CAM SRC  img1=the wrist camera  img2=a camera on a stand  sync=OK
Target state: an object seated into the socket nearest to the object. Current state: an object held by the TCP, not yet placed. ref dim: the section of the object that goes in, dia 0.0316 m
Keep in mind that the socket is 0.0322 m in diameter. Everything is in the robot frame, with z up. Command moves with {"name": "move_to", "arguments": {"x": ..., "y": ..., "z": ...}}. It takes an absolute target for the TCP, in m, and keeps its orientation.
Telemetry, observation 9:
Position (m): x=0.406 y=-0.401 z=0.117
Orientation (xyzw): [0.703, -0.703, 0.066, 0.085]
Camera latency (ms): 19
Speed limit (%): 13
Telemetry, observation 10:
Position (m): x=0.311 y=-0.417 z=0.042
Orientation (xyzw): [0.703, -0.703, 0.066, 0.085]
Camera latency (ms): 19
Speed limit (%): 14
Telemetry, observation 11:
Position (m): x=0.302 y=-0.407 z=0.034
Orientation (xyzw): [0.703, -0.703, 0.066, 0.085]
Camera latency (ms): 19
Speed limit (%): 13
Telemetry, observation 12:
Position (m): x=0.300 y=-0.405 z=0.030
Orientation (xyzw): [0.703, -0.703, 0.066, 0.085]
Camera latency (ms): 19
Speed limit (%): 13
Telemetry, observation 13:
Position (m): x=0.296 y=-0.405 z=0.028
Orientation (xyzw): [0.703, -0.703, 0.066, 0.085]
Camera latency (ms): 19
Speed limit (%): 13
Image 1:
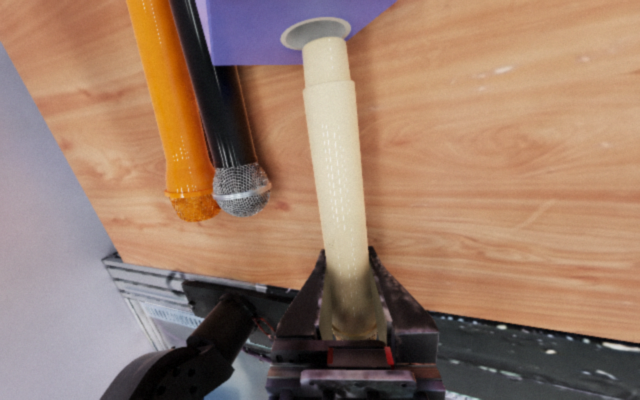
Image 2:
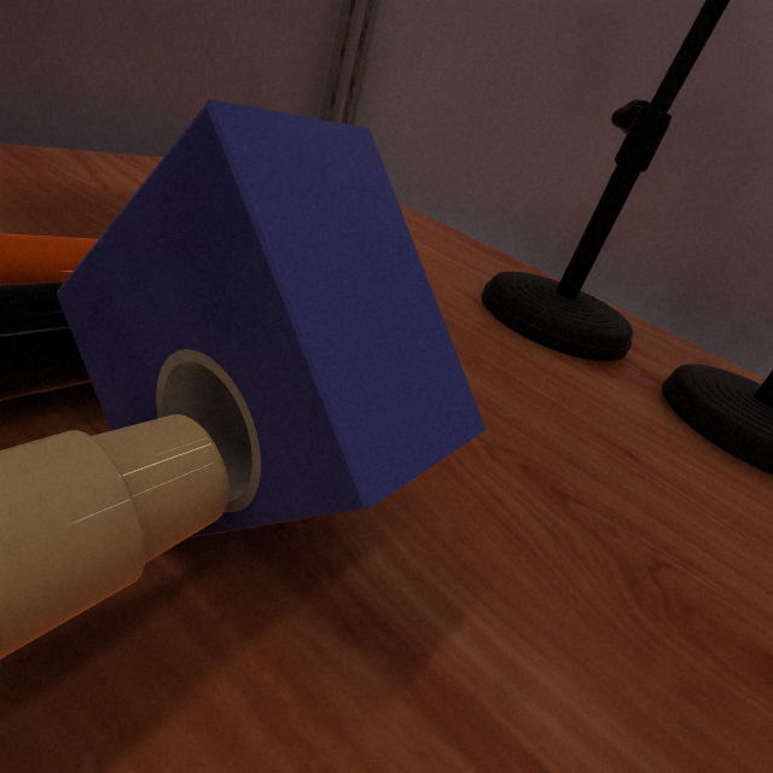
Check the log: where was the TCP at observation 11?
x=0.302 y=-0.407 z=0.034
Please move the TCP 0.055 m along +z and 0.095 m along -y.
{"name": "move_to", "arguments": {"x": 0.296, "y": -0.500, "z": 0.083}}
